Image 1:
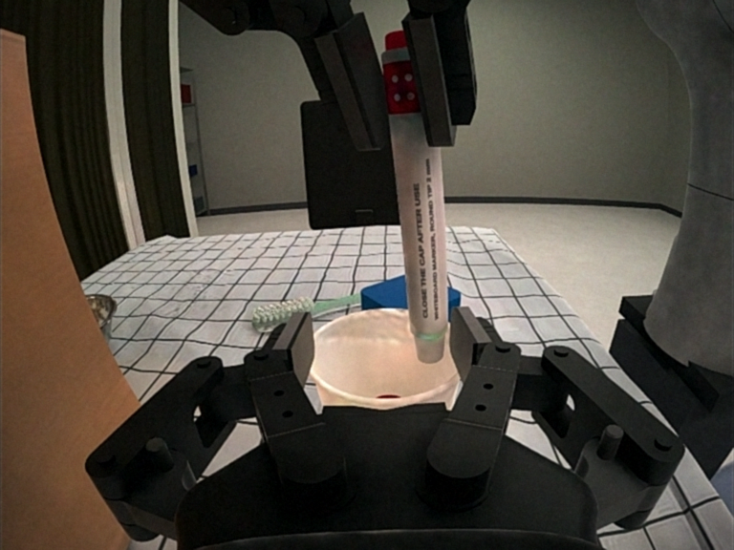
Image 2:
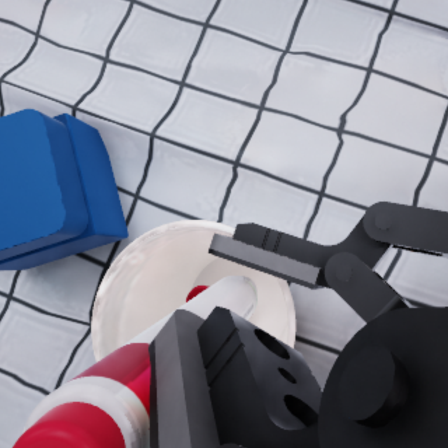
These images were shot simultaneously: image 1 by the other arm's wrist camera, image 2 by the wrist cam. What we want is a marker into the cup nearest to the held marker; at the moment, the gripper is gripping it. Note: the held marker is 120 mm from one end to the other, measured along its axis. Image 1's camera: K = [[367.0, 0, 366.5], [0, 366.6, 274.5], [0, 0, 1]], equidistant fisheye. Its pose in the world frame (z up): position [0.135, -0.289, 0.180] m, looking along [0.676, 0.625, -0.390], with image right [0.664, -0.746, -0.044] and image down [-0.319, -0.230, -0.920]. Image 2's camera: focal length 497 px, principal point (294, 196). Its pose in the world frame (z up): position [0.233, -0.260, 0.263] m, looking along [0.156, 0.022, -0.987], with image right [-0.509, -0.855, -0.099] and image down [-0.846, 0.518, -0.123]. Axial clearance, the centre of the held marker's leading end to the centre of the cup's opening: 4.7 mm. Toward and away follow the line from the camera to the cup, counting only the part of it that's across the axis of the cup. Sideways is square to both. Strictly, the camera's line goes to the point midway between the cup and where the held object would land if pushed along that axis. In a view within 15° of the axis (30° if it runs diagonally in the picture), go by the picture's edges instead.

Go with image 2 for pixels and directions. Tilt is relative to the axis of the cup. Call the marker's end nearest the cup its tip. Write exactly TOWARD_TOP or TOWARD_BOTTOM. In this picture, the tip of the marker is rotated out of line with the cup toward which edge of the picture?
TOWARD_TOP

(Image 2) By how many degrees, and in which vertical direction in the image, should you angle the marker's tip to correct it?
6° down

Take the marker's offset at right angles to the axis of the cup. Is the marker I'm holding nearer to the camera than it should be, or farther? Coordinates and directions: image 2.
It's nearer than it should be.

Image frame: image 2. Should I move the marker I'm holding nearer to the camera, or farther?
I should move it farther.
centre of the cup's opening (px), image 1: (386, 346)
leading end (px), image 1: (430, 355)
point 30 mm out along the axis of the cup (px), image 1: (385, 286)
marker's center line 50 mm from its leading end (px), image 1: (424, 242)
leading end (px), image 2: (241, 291)
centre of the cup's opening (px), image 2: (190, 324)
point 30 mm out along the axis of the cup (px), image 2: (159, 338)
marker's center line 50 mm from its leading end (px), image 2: (207, 325)
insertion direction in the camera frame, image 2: [0.10, 0.12, 0.99]
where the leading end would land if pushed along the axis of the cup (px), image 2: (244, 291)
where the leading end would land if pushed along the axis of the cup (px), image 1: (429, 364)

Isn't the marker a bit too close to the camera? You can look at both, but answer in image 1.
Yes

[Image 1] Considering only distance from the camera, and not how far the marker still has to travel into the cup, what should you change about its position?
Move it farther from the camera

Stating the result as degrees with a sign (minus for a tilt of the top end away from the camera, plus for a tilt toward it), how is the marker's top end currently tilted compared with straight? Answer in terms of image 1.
+4°

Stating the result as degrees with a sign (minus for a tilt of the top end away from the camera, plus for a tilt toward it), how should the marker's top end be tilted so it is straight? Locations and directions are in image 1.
-4°

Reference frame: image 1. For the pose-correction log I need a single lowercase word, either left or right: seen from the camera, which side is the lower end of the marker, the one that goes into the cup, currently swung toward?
right

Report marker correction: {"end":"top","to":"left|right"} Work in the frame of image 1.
{"end":"top","to":"right"}
